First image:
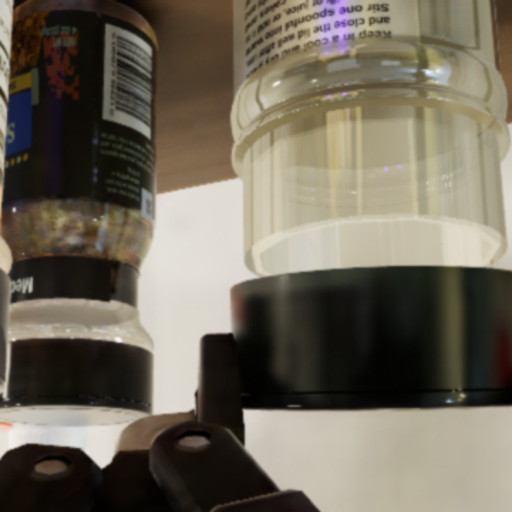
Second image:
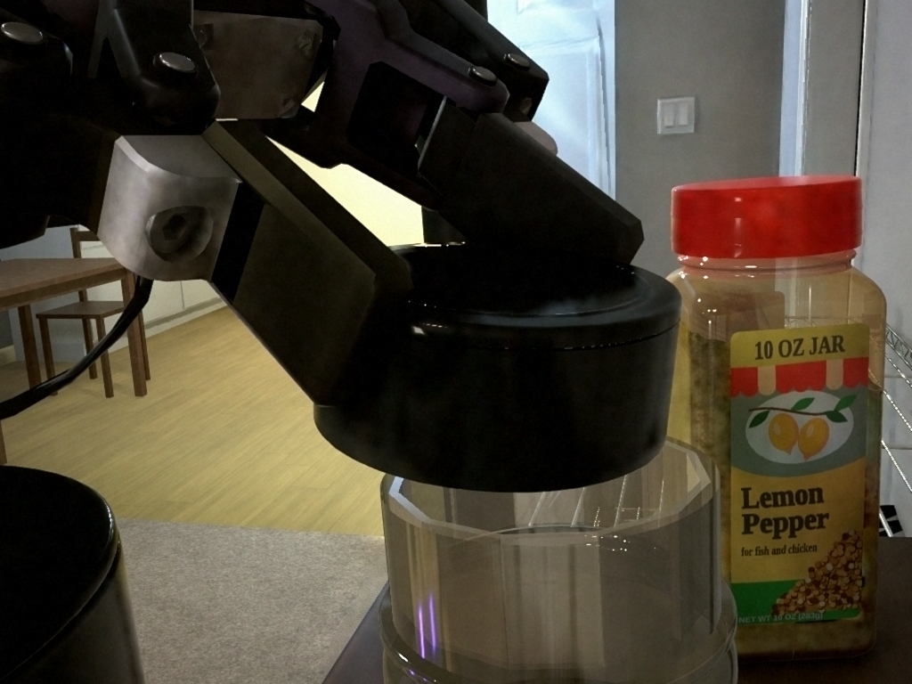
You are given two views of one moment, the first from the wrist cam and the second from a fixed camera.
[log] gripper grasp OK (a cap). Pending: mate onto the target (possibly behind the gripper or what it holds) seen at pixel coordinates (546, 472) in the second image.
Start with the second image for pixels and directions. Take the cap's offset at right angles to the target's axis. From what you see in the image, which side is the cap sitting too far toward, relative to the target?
The left

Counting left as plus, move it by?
-8.3 mm

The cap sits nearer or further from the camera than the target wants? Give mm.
Further, 5.1 mm.

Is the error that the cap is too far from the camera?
Yes

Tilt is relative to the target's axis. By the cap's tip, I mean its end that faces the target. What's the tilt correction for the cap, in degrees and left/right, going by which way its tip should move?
7° right

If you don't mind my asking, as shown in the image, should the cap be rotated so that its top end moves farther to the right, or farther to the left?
Its top end should move 7° farther to the left.

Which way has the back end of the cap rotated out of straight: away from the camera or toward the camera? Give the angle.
Toward the camera, 5°

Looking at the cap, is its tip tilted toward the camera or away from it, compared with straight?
away

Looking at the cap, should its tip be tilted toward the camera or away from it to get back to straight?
toward
